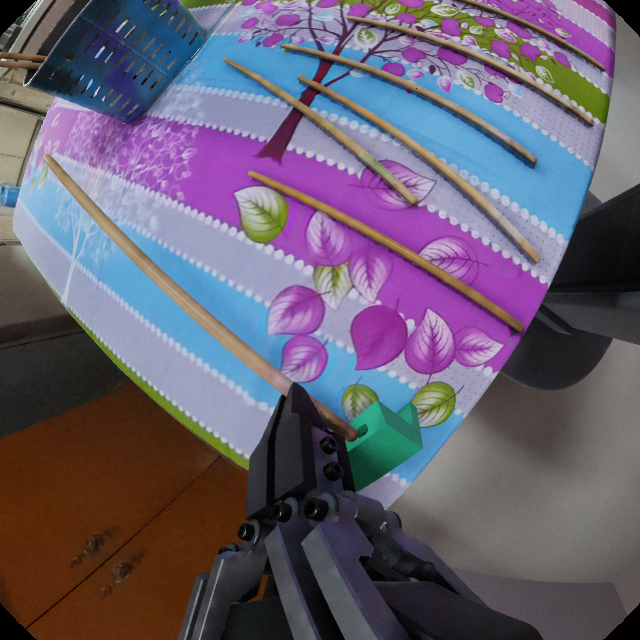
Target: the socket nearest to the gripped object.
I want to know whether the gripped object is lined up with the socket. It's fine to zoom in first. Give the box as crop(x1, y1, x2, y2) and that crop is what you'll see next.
crop(290, 400, 400, 510)
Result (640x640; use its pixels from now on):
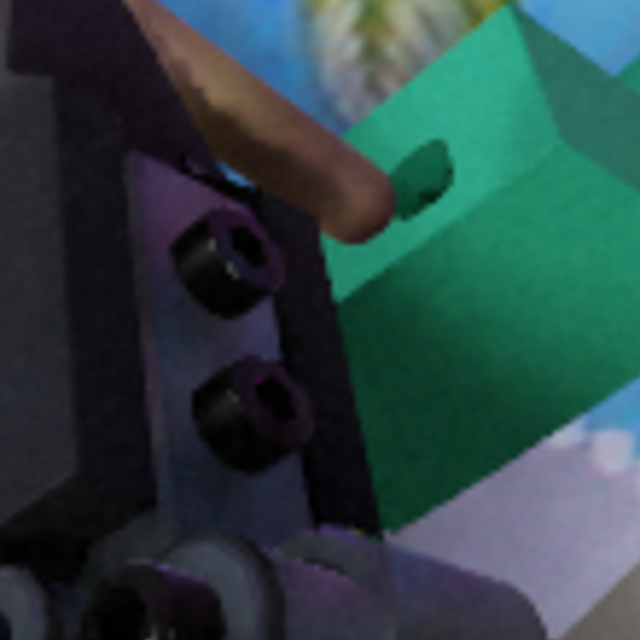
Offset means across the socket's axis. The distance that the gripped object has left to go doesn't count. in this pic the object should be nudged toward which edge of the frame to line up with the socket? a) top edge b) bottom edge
a
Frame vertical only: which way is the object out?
Toward the bottom
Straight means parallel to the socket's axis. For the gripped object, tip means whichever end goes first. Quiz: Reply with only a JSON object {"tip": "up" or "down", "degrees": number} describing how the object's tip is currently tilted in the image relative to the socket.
{"tip": "down", "degrees": 4}
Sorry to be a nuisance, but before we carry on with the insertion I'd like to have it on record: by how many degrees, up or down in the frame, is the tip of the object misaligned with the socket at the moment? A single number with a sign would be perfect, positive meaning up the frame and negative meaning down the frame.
-4°
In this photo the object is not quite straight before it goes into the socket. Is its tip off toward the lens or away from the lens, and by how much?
Toward the lens, 11°
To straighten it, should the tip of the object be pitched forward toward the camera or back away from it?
The tip should be pitched back away from the camera.
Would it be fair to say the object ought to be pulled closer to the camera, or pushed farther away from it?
pushed
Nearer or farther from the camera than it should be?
nearer
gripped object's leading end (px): (381, 221)
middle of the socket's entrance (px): (420, 179)
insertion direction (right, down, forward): [0.73, 0.60, 0.33]
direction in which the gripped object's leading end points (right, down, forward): [0.75, 0.64, 0.13]
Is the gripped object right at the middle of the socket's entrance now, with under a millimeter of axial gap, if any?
no
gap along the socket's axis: 12.7 mm
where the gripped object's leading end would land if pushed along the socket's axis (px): (481, 278)
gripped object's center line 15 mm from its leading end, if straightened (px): (251, 143)
